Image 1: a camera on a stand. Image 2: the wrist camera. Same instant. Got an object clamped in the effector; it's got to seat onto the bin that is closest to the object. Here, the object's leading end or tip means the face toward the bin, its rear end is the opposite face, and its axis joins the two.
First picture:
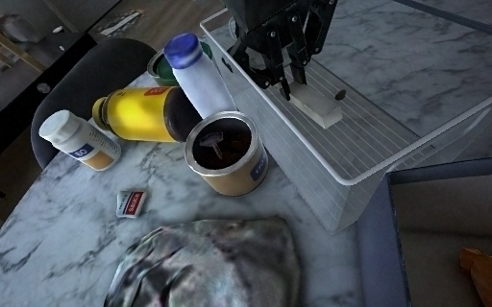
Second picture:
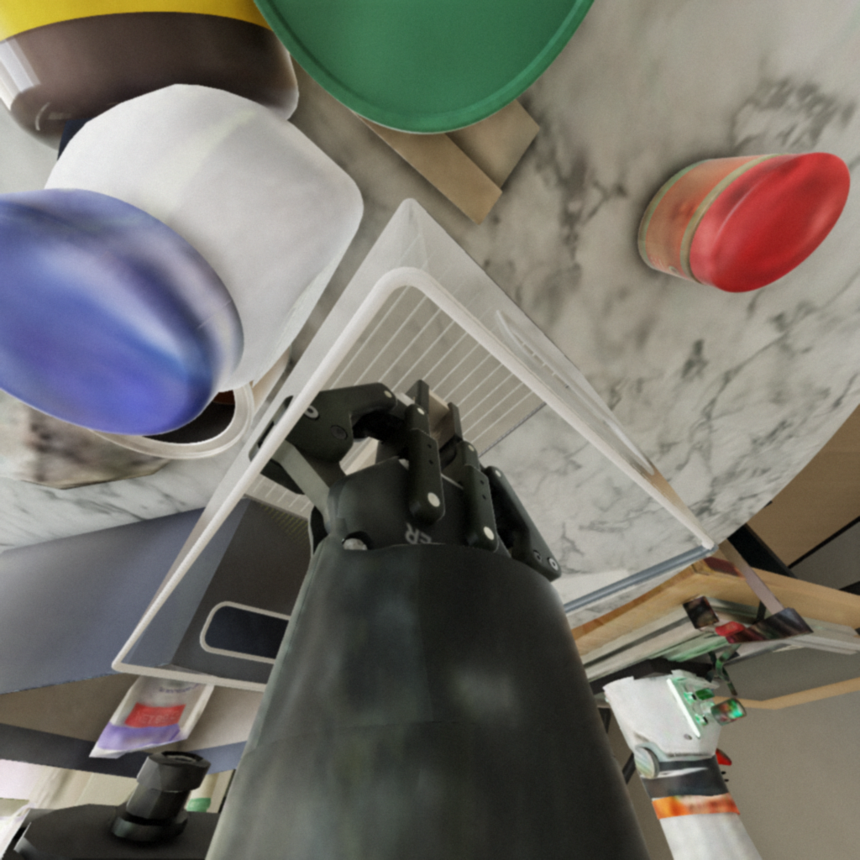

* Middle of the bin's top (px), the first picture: (315, 121)
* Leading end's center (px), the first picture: (311, 107)
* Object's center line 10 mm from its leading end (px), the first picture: (309, 100)
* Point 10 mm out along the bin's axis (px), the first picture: (315, 116)
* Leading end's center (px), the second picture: (388, 446)
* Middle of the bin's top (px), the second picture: (381, 435)
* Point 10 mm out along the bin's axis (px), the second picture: (380, 444)
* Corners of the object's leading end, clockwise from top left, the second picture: (420, 381), (447, 403), (360, 502), (332, 486)
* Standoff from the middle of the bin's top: 19 mm
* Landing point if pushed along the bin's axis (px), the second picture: (390, 428)
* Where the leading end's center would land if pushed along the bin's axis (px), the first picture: (311, 117)
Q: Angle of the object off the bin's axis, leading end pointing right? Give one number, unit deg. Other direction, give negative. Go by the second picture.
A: -4
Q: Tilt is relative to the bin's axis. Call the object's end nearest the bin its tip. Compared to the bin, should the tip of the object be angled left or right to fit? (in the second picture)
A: Right.
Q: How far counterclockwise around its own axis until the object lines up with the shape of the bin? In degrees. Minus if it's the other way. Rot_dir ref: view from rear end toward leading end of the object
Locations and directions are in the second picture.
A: 2
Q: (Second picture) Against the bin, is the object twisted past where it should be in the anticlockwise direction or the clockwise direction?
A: clockwise
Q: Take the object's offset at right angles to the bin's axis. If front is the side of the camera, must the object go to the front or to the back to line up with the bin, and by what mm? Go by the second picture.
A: To the back, 8 mm.
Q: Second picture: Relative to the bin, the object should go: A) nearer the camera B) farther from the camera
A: B
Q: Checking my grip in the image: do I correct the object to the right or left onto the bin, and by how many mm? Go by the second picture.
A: Left, 6 mm
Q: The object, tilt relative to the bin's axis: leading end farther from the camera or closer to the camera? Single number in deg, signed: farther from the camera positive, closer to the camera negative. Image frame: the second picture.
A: 15
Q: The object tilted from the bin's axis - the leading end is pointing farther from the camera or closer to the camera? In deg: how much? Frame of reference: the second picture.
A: 15° farther
